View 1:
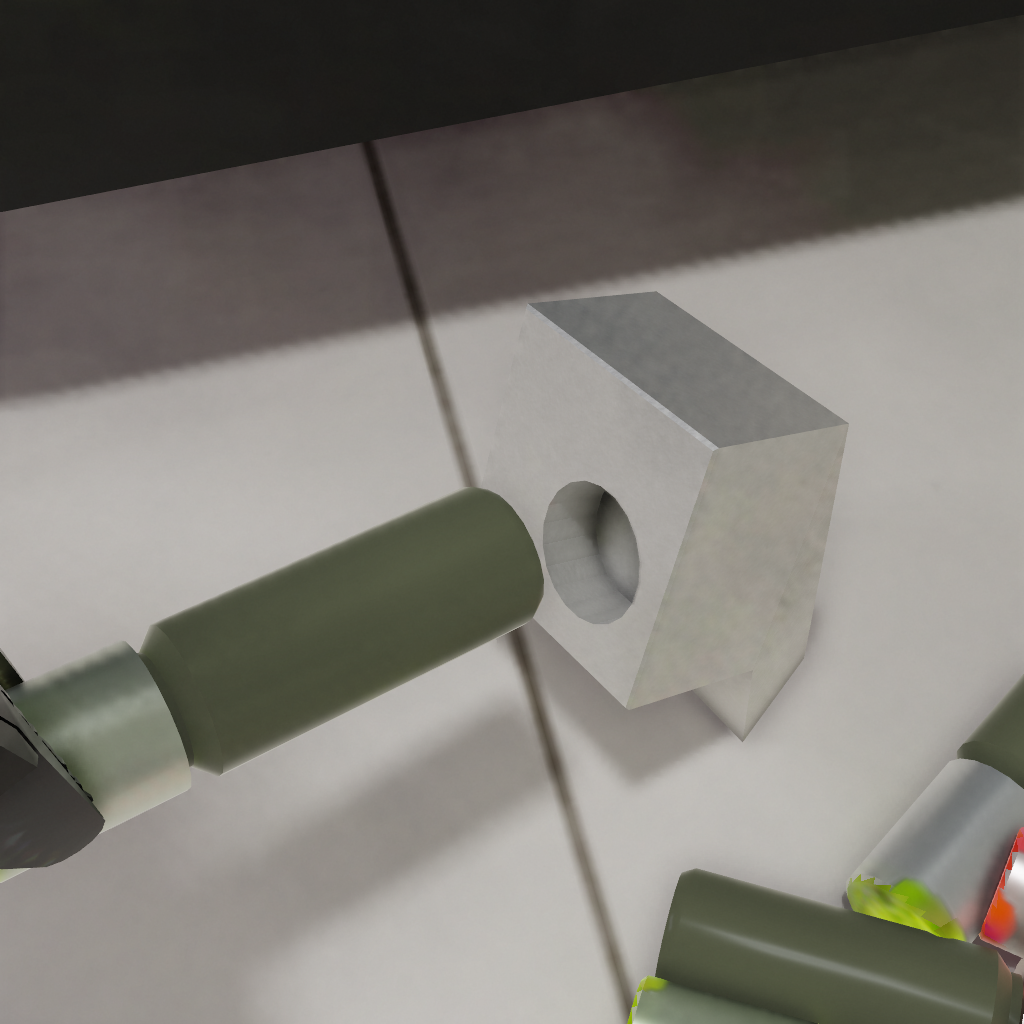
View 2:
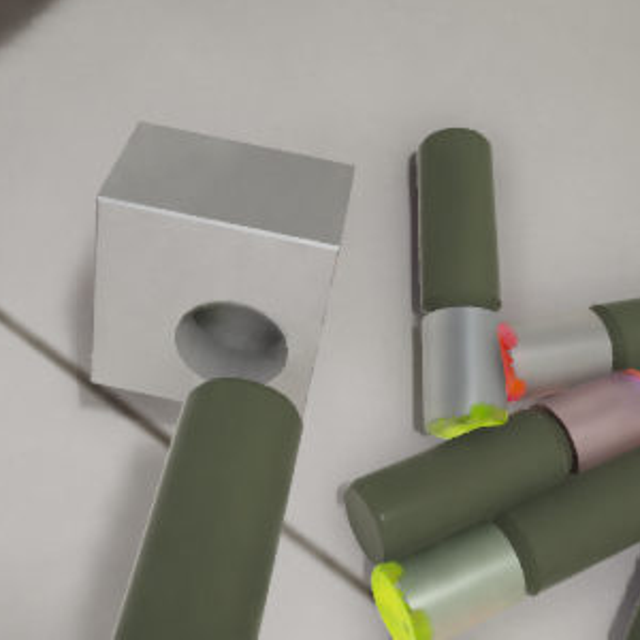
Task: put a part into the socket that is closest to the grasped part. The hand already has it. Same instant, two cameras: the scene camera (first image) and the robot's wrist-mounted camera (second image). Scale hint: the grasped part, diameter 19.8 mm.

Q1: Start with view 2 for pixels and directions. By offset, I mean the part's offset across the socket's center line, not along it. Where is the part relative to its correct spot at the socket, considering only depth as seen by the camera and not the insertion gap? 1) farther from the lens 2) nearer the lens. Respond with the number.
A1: 2
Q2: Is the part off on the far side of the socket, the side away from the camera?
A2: No
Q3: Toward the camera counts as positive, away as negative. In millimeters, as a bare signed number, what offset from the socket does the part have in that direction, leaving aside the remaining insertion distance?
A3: 10
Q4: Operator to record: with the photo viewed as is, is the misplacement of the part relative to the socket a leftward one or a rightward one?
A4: Rightward
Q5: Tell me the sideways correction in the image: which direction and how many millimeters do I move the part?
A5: Left, 5 mm
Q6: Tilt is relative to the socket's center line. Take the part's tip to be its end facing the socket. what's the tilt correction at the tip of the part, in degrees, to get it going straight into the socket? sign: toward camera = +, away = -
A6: -16°
